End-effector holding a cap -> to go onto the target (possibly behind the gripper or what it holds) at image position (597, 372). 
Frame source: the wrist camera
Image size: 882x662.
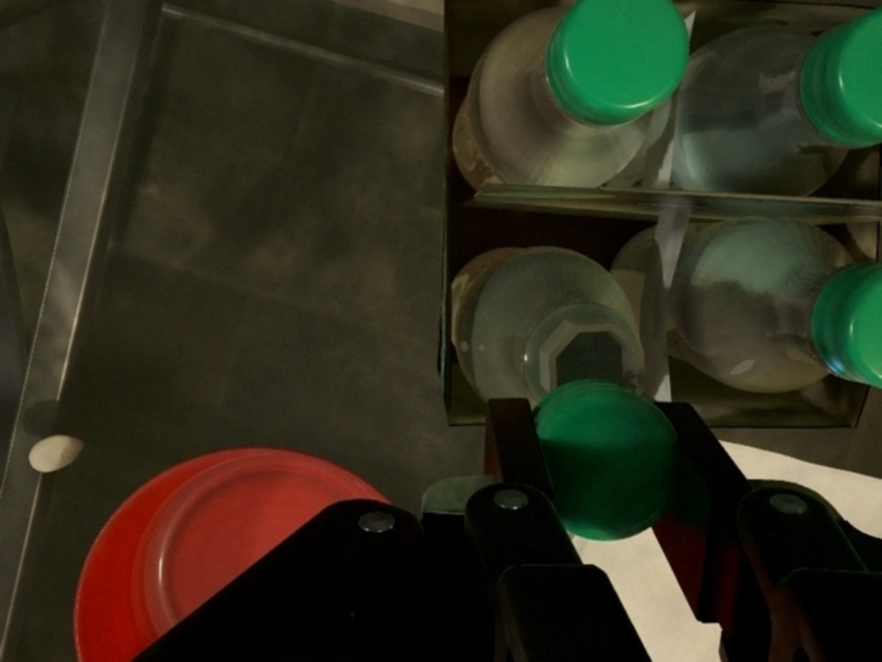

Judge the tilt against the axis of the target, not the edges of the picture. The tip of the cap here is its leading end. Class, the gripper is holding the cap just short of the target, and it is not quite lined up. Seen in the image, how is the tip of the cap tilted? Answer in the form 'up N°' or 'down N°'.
down 2.4°
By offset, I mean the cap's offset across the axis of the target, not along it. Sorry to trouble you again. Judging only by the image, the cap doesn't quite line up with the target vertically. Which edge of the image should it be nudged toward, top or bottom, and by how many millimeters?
Top, 11 mm
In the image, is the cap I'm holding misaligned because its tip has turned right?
Yes
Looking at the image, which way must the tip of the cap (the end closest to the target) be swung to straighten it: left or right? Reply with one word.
left
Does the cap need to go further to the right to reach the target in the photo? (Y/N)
Y
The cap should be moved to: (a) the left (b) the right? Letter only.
b
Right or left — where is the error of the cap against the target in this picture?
Left
